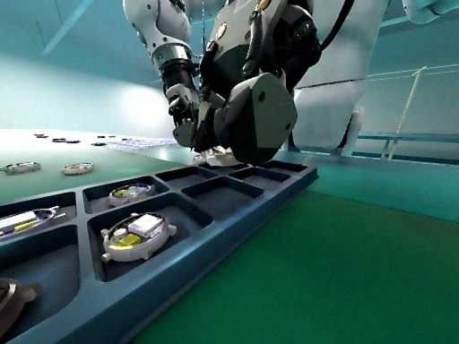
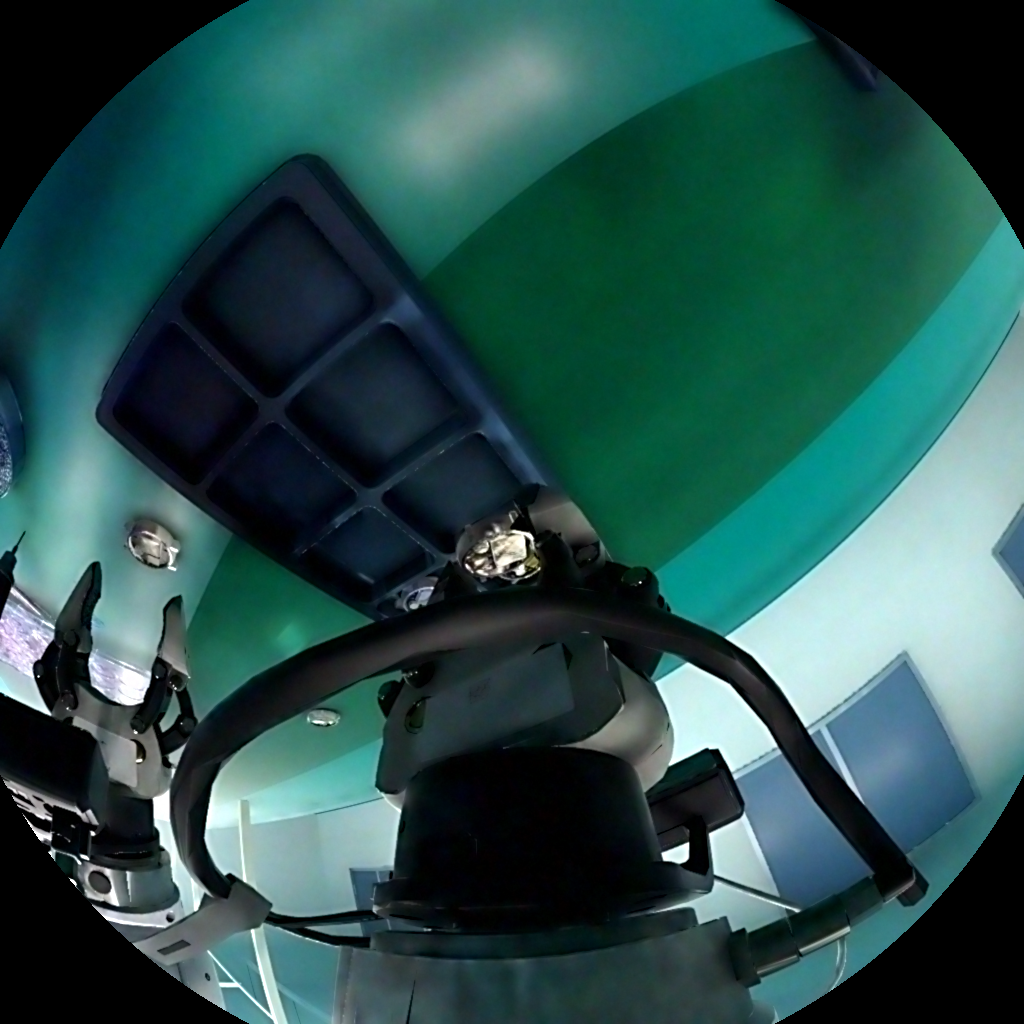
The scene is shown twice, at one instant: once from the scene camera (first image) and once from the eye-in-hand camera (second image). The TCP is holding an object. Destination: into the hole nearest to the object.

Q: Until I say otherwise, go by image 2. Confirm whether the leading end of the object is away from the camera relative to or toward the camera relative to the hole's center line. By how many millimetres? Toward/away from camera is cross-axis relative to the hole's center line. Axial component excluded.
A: toward, 1.0 mm

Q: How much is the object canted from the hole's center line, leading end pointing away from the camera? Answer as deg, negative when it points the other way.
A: -8

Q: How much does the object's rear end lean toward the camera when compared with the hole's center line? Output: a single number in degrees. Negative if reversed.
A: -8
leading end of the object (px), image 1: (228, 159)
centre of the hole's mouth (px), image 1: (223, 190)
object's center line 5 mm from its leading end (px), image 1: (228, 154)
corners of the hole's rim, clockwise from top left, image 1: (178, 190), (223, 176), (267, 190), (222, 216)
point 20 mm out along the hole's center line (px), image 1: (223, 171)
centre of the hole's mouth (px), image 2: (460, 500)
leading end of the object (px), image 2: (493, 538)
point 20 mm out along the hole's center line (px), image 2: (466, 526)
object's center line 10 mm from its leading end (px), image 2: (499, 556)
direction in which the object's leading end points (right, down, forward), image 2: [-0.31, -0.74, 0.60]
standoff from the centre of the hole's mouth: 33.8 mm
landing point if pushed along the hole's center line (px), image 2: (479, 493)
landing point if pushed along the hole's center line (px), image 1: (228, 194)

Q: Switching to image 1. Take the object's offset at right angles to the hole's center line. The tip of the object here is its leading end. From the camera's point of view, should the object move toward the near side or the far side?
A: Toward the far side.

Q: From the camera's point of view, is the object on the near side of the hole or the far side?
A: The near side.
